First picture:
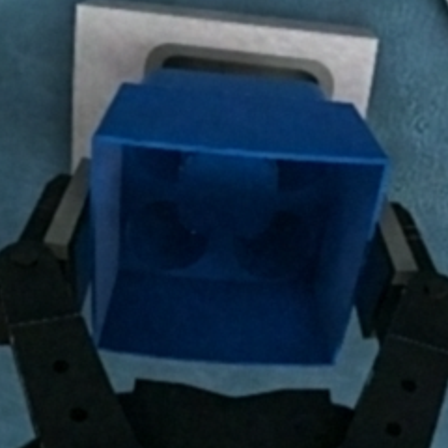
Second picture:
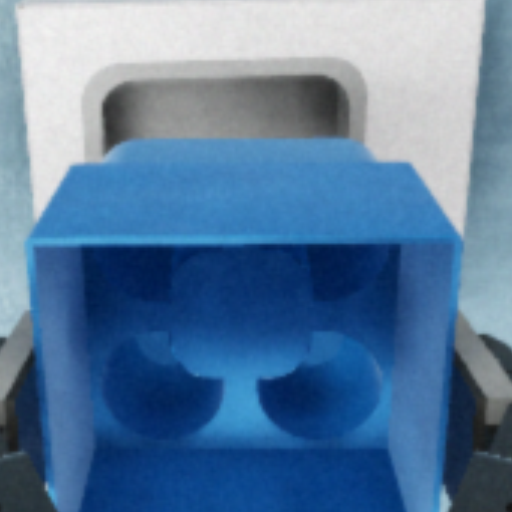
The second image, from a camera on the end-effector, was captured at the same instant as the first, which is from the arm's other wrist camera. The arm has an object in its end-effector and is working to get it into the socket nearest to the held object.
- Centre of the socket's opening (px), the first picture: [231, 140]
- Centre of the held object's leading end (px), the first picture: [226, 162]
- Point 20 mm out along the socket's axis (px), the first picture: [226, 163]
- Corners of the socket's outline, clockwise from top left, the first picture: [156, 52], [324, 72], [300, 219], [146, 199]
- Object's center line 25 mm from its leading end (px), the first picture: [226, 202]
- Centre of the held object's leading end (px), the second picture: [239, 268]
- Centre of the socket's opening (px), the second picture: [226, 196]
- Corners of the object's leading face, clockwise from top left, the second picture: [96, 139], [382, 136], [369, 386], [111, 386]
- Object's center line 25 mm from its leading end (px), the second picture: [240, 323]
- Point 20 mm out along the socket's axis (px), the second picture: [235, 227]
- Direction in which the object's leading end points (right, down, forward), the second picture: [0.02, -0.32, 0.95]
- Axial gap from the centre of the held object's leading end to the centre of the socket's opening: 30.8 mm
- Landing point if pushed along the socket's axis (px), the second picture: [225, 216]
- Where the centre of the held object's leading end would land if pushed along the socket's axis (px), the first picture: [233, 127]
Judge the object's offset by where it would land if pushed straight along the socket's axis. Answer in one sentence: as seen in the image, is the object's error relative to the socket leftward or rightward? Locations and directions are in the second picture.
Its error is leftward.
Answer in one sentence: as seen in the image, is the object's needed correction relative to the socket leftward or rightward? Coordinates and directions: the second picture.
Its needed correction is rightward.
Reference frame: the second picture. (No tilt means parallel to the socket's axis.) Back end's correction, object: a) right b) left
a
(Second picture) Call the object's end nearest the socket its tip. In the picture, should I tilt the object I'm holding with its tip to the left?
Yes
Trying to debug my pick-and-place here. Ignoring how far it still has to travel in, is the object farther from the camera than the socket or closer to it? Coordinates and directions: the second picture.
Farther
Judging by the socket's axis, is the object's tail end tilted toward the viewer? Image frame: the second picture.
Yes
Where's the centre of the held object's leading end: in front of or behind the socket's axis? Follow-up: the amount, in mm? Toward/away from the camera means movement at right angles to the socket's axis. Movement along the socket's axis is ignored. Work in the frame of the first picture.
5.3 mm in front
